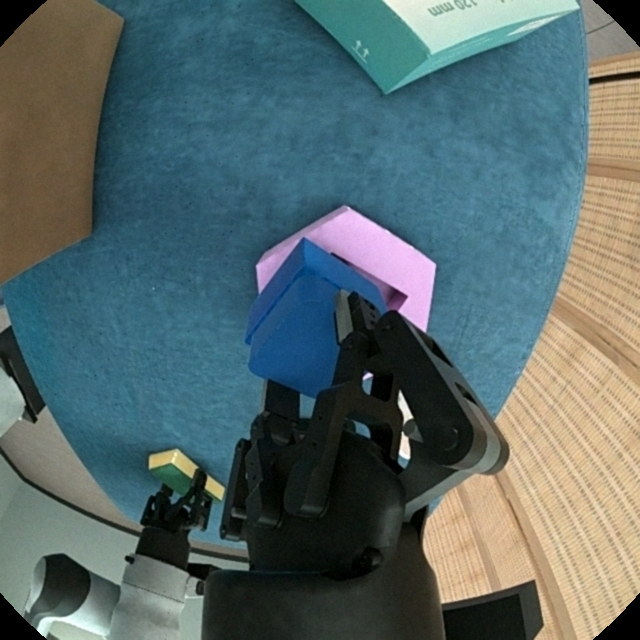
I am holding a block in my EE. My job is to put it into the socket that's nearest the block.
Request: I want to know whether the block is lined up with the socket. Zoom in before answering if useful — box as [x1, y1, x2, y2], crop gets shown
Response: [140, 90, 480, 430]
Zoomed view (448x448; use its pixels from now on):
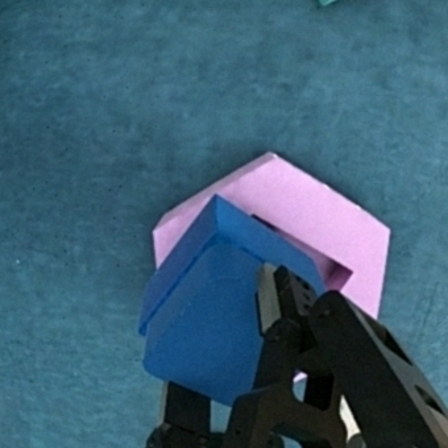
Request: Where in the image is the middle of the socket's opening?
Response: (273, 292)
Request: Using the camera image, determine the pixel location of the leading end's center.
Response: (229, 272)
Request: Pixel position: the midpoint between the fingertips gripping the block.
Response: (229, 332)
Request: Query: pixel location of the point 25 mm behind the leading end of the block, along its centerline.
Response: (232, 301)
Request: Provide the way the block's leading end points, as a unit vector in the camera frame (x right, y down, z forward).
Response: [-0.07, -0.63, 0.77]
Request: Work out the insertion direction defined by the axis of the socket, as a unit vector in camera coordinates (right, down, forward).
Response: [-0.01, -0.46, 0.89]
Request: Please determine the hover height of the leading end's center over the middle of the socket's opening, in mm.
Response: 16
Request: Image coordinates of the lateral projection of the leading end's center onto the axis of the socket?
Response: (276, 304)
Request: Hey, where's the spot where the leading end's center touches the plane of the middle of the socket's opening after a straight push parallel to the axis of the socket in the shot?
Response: (229, 261)
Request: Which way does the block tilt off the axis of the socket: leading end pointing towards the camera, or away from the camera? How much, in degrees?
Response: 12° towards
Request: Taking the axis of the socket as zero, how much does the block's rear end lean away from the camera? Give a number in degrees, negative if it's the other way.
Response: 12
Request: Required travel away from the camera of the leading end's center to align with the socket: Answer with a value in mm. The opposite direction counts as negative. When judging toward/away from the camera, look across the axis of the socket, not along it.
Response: 23
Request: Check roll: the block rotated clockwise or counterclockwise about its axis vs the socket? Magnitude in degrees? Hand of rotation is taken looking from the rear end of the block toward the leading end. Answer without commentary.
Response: 8° clockwise
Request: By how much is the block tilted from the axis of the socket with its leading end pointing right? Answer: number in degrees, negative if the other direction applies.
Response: -2
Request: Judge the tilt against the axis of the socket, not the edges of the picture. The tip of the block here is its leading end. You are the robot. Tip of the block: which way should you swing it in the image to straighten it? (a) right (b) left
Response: a
